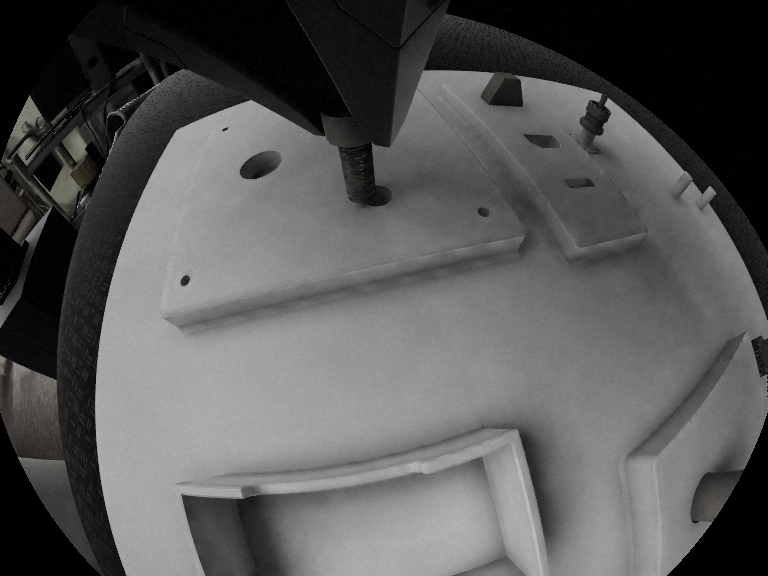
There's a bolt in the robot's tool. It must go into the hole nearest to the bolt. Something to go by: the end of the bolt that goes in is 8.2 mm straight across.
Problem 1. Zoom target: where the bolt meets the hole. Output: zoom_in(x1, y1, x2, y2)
zoom_in(290, 110, 440, 260)
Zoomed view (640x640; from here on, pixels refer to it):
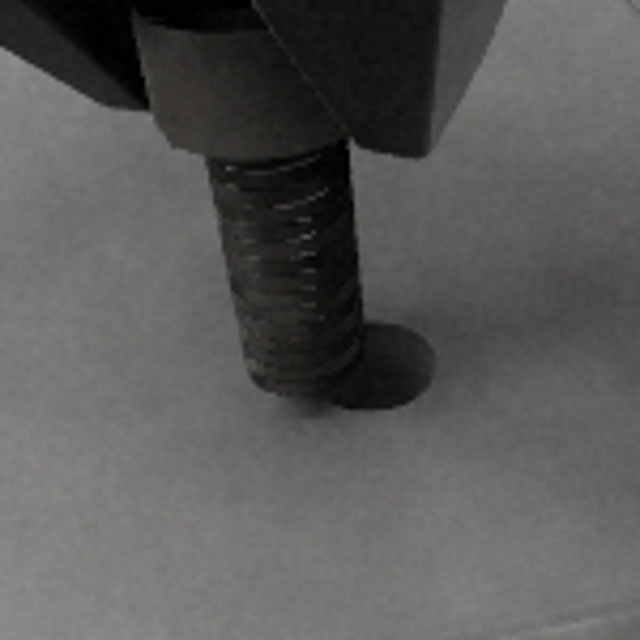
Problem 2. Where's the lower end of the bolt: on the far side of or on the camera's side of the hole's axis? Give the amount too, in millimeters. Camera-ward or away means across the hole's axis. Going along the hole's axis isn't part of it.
Camera's side, 1.2 mm
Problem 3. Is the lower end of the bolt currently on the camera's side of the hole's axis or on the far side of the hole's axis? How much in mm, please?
Camera's side, 1.2 mm
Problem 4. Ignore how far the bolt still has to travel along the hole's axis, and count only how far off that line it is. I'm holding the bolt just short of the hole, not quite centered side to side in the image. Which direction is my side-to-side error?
Leftward.
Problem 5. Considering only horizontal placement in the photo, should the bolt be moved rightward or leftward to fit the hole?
It should be moved rightward.
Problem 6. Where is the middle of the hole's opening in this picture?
[371, 363]
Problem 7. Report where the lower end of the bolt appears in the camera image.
[305, 354]
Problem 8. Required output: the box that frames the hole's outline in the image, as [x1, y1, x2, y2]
[307, 322, 435, 409]
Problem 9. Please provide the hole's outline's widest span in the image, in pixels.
129 px
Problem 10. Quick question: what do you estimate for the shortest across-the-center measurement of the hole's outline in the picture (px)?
87 px
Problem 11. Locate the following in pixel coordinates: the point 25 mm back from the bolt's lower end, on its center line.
[259, 27]
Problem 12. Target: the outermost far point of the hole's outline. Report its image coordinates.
[366, 321]
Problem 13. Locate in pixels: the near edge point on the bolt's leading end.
[308, 398]
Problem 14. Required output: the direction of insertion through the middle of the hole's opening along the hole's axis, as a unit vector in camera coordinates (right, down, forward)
[0.03, 0.46, 0.89]
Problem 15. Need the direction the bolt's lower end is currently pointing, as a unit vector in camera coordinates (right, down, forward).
[0.04, 0.44, 0.89]
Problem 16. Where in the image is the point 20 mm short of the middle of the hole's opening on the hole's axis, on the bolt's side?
[356, 120]
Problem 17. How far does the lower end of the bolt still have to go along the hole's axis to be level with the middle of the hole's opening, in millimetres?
2.6 mm
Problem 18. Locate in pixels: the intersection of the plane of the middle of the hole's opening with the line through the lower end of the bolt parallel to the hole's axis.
[308, 381]
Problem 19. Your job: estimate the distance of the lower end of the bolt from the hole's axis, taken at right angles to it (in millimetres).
4.6 mm
